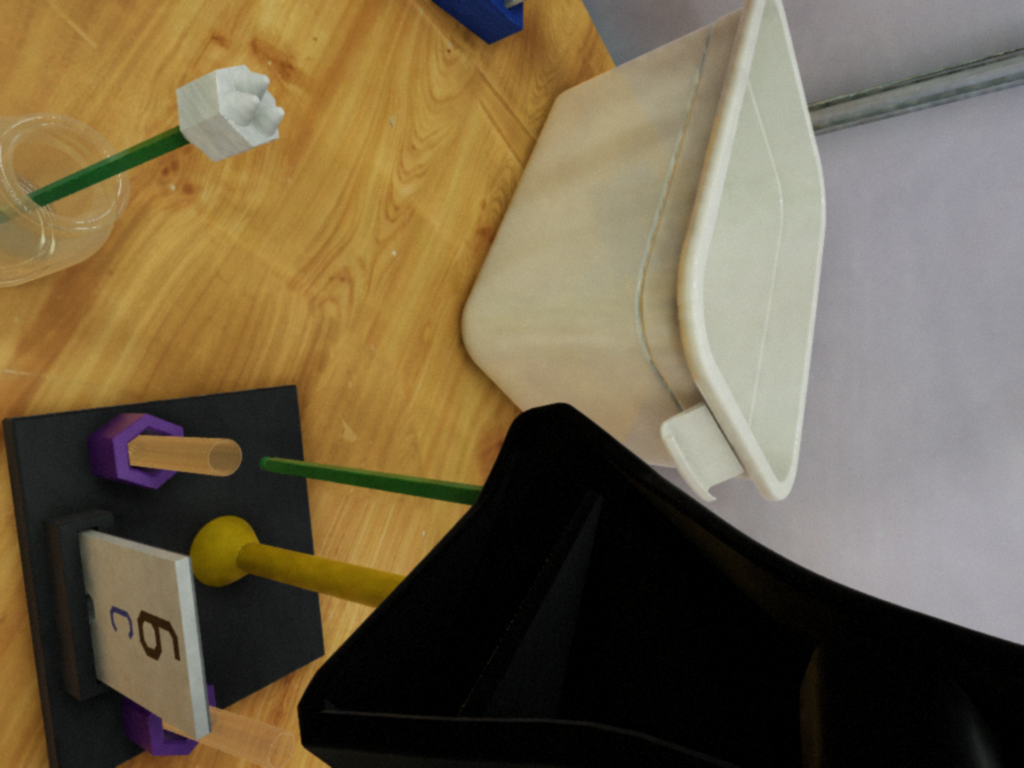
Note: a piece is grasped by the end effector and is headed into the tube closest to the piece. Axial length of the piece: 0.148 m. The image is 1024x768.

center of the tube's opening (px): (224, 457)
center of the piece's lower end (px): (263, 462)
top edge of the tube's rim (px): (227, 441)
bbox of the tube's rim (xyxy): [209, 441, 239, 473]
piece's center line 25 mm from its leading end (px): (303, 469)
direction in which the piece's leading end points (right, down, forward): [-0.76, 0.00, 0.65]
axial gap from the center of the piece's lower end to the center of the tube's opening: 7.0 mm
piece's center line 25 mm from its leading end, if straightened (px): (307, 466)
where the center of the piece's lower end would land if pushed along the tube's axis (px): (251, 461)
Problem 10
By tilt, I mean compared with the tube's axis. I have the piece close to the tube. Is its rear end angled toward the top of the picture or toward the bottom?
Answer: Bottom
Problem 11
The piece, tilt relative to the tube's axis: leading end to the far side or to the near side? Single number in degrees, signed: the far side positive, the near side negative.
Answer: 3
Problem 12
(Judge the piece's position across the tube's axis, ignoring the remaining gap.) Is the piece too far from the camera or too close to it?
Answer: Too far from the camera, by 10.0 mm.
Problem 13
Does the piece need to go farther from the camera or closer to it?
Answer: Closer to the camera, by 10.0 mm.
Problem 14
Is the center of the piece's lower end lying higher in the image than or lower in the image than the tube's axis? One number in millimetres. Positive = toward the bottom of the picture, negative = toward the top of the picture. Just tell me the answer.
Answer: 0.8
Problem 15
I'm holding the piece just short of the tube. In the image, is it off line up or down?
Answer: down
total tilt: 4°
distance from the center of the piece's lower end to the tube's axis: 10.0 mm
